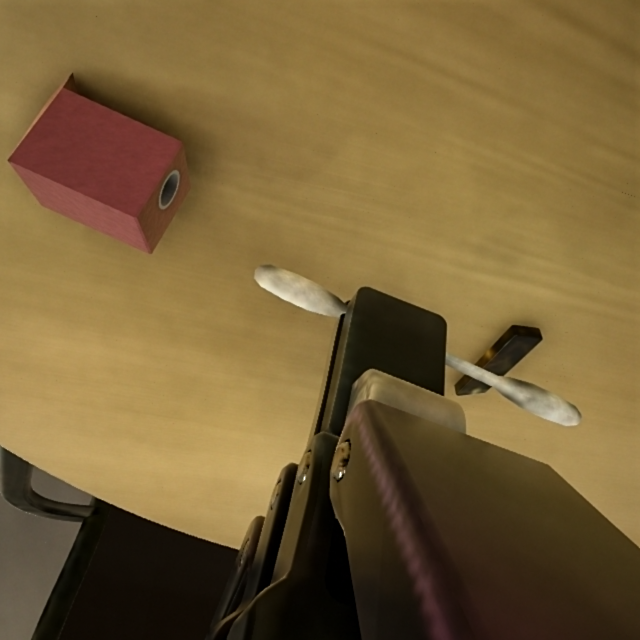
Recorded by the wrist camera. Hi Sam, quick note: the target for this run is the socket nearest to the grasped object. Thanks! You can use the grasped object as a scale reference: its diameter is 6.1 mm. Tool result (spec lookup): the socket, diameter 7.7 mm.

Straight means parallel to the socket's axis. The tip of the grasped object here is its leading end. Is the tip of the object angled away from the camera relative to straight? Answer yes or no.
no

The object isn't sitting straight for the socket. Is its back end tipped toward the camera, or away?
Away

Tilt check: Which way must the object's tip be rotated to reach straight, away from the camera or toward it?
The tip must be rotated 4° away from the camera.

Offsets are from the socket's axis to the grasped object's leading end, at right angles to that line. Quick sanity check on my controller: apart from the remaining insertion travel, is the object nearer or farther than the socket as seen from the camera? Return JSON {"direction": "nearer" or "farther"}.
{"direction": "nearer"}

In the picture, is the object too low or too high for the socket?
It's too low in the picture.

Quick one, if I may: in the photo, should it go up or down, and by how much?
Up, 8.4 mm
